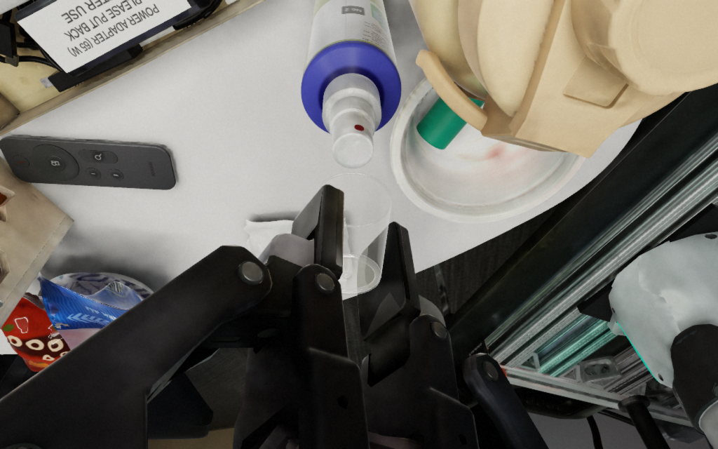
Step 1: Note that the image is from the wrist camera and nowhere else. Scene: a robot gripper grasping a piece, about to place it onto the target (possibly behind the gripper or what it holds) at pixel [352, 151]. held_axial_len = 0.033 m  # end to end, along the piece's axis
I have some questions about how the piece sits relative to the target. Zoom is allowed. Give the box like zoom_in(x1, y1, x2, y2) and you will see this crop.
zoom_in(260, 100, 490, 330)
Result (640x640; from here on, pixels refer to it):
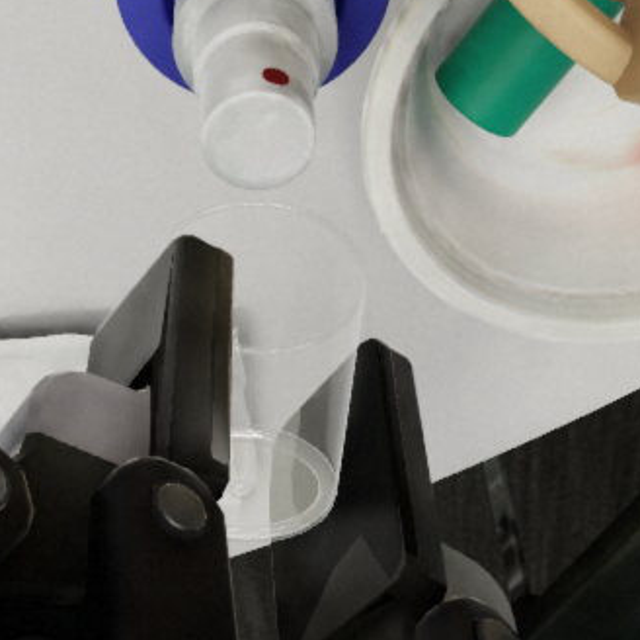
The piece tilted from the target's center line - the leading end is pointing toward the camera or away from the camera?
Toward
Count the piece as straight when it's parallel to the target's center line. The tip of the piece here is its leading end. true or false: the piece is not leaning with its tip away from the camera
true
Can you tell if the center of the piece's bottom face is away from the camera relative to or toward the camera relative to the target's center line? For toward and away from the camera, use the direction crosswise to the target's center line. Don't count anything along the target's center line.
Toward
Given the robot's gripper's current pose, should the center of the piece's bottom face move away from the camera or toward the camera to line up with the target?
Away
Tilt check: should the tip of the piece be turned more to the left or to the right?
left
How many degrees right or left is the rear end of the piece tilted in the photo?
5° left.
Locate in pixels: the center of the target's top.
(258, 143)
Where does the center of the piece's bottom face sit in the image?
(259, 279)
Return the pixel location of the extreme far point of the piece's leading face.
(263, 351)
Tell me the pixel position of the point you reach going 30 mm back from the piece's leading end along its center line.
(243, 468)
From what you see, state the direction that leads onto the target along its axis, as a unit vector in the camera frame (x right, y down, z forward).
[-0.03, -0.67, 0.75]
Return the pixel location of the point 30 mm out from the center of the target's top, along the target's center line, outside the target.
(262, 267)
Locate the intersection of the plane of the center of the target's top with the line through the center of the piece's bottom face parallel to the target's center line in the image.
(254, 132)
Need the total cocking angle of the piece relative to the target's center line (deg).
8°
